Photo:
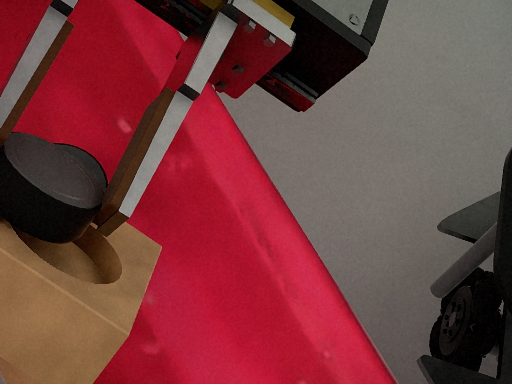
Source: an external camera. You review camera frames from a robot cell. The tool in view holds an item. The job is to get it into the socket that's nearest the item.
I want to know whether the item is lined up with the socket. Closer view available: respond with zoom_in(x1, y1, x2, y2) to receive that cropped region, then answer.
zoom_in(0, 90, 290, 380)
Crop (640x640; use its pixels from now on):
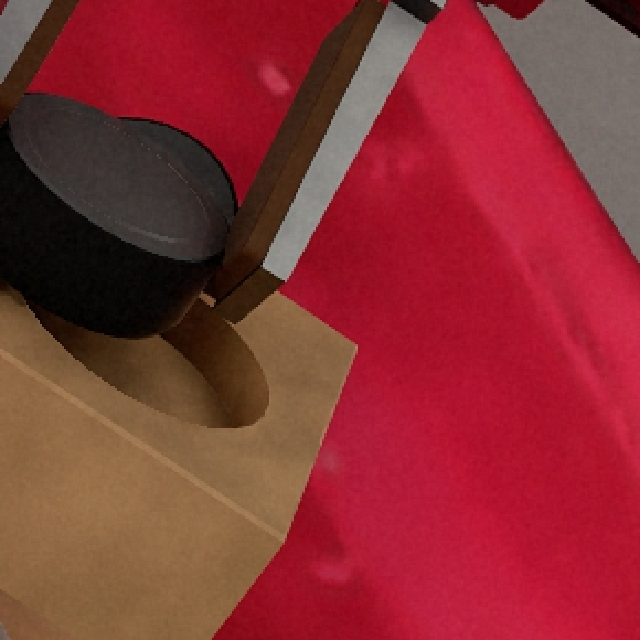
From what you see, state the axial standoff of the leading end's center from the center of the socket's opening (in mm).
1.2 mm
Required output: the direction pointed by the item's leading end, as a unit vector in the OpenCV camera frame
[-0.59, 0.75, 0.29]
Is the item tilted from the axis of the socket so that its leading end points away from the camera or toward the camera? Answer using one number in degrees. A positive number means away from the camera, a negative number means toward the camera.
0.8
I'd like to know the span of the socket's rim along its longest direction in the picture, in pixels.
297 px
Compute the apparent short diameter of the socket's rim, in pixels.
124 px
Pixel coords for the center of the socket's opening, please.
(144, 328)
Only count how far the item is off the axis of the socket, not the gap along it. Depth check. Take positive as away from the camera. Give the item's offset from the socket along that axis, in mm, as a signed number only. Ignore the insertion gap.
+2.4
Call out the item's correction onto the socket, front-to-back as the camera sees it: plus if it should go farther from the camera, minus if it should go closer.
-2.4 mm
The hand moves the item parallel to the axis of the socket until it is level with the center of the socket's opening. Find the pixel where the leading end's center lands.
(59, 262)
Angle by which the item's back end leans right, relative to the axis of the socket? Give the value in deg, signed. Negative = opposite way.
0.6
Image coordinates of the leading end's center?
(64, 255)
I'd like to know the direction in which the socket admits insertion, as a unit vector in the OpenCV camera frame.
[-0.58, 0.76, 0.28]
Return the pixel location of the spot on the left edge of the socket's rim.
(19, 245)
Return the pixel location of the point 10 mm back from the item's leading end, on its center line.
(104, 197)
